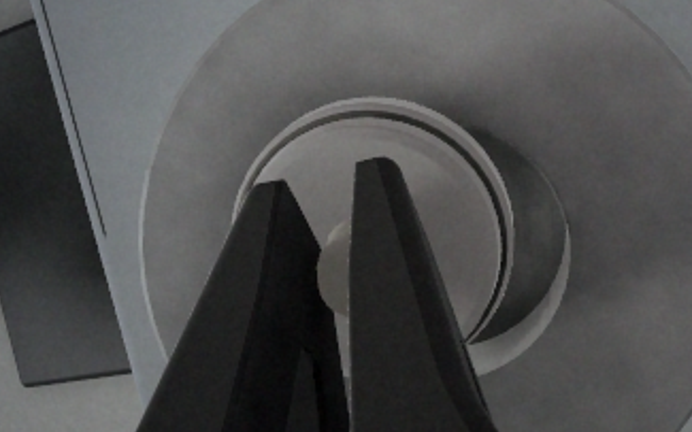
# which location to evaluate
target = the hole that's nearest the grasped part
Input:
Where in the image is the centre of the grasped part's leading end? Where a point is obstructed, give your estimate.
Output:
[376, 231]
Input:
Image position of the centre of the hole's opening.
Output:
[436, 252]
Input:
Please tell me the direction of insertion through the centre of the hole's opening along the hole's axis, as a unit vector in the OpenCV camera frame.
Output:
[0.08, -0.13, 0.99]
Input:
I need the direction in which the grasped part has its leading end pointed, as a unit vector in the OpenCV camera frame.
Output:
[0.07, -0.19, 0.98]
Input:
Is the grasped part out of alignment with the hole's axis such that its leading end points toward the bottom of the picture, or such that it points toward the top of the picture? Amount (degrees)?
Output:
Up, 4 degrees
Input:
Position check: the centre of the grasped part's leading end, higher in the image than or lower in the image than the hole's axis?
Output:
Higher
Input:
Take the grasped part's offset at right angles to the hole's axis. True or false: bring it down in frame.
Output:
True
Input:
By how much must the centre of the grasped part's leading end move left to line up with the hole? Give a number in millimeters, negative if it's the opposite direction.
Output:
-6.0
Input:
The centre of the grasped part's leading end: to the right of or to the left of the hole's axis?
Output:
Left
